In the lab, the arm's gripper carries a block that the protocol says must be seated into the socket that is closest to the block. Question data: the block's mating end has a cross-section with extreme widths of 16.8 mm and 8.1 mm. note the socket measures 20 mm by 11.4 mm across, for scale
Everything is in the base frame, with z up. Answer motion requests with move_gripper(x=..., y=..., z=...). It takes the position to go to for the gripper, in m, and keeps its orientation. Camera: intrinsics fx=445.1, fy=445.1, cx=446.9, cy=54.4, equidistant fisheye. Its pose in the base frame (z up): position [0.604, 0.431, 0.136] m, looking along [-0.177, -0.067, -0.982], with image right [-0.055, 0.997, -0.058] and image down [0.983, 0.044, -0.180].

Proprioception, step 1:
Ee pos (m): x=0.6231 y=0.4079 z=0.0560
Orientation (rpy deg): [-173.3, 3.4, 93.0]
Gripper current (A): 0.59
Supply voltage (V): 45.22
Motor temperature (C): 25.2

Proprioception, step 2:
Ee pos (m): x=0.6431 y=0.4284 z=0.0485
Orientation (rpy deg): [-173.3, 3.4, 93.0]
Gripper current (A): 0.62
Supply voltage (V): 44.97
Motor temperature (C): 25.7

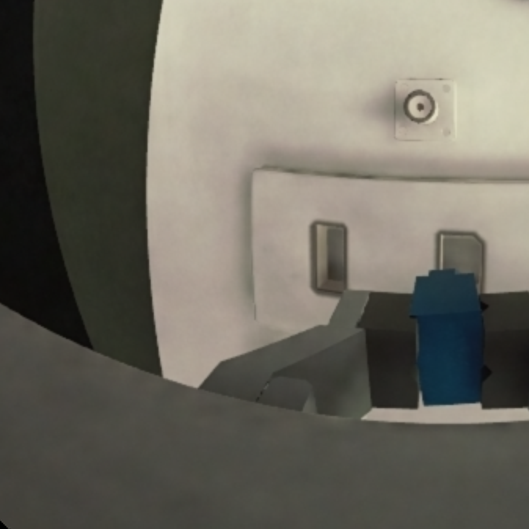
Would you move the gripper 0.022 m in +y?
move_gripper(x=0.6431, y=0.4504, z=0.0485)

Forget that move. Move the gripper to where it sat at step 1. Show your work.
Now at x=0.6431 y=0.4284 z=0.0485
Move by x=-0.0200 y=-0.0205 z=0.0075
x: 0.6431 - 0.0200 = 0.6231
y: 0.4284 - 0.0205 = 0.4079
z: 0.0485 + 0.0075 = 0.0560
Answer: move_gripper(x=0.6231, y=0.4079, z=0.0560)

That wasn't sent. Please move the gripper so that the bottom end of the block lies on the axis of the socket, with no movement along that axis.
move_gripper(x=0.6420, y=0.4302, z=0.0485)
